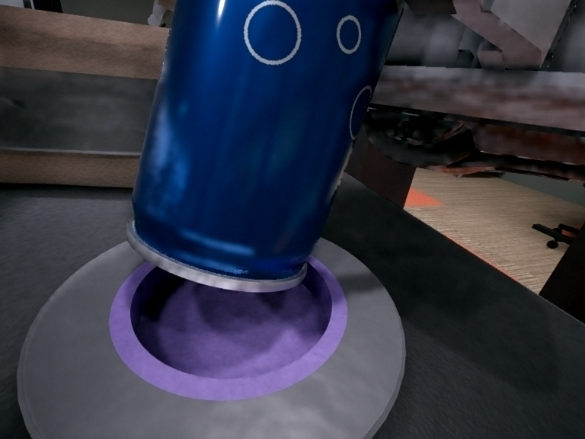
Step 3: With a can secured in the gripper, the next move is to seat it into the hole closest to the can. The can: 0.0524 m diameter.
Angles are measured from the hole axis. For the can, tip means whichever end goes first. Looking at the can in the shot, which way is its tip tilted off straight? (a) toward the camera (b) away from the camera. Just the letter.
a
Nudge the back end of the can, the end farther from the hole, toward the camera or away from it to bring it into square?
Toward the camera
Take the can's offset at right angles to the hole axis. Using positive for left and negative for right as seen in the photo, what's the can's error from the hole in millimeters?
+5 mm
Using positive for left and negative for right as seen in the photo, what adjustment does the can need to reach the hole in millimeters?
-5 mm
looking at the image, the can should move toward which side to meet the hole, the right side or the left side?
the right side
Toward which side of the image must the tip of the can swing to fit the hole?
Right
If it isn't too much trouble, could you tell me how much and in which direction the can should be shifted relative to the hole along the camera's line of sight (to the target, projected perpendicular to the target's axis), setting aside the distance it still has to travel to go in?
6 mm toward the camera
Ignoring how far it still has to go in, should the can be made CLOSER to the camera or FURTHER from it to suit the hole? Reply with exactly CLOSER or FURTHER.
CLOSER
